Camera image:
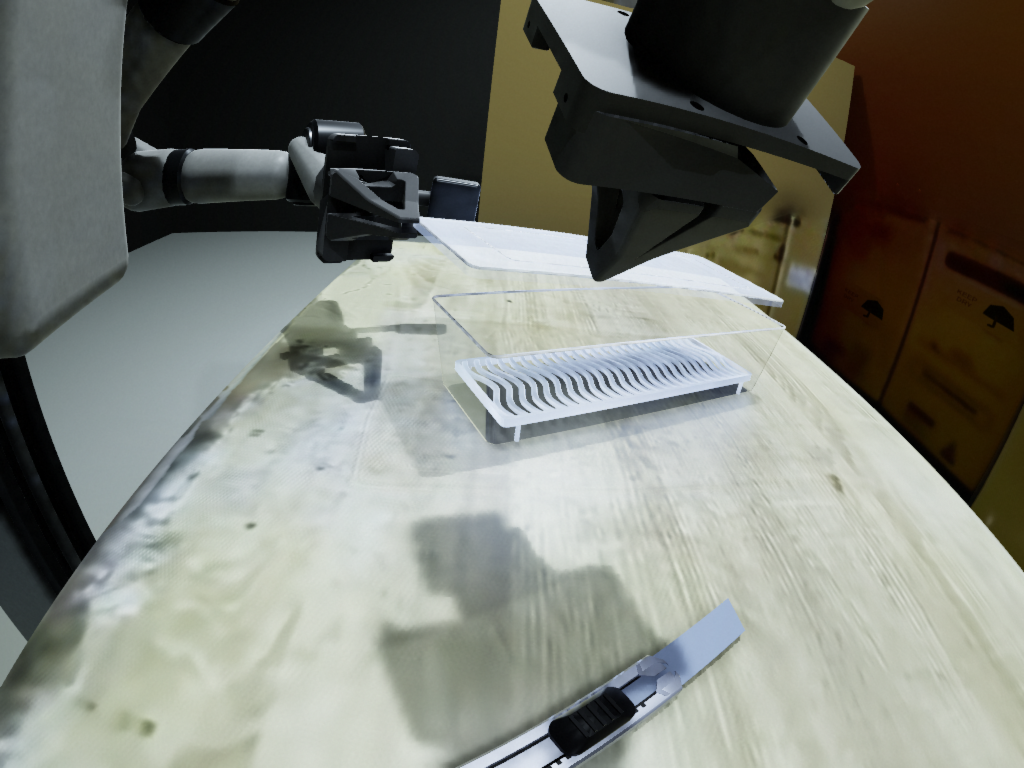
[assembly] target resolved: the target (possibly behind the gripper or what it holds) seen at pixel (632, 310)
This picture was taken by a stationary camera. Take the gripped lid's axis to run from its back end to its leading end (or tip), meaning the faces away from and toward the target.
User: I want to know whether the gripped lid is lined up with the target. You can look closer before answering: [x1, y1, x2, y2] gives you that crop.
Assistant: [310, 0, 910, 600]
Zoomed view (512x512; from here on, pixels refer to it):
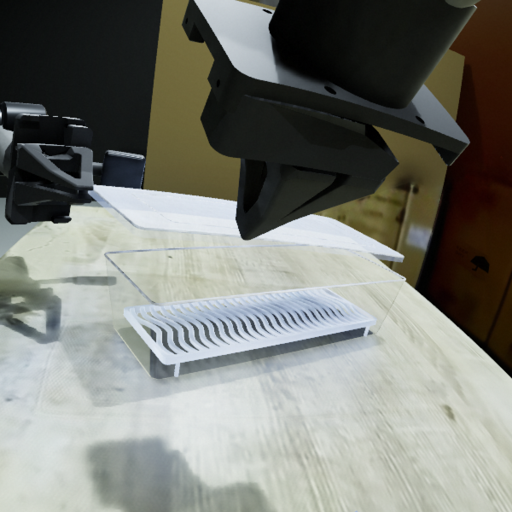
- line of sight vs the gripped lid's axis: 79°
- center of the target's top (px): [275, 264]
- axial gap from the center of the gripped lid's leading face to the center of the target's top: 31.5 mm
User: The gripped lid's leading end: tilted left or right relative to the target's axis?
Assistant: left
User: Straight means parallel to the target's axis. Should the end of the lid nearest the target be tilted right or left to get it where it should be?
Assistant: right
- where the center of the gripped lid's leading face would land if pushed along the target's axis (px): [260, 260]
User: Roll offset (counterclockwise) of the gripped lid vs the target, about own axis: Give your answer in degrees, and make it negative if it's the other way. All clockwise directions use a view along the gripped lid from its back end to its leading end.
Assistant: 0
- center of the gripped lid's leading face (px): [266, 226]
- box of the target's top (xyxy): [101, 244, 409, 305]
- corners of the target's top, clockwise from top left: [101, 252], [337, 244], [409, 279], [153, 305]
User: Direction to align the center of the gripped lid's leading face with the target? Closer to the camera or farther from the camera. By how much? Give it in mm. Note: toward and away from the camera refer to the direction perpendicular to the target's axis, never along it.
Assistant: Hard to tell from this view: somewhere between 6.0 mm closer and 7.0 mm farther. A closer look or another angle would help.
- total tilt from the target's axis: 6°
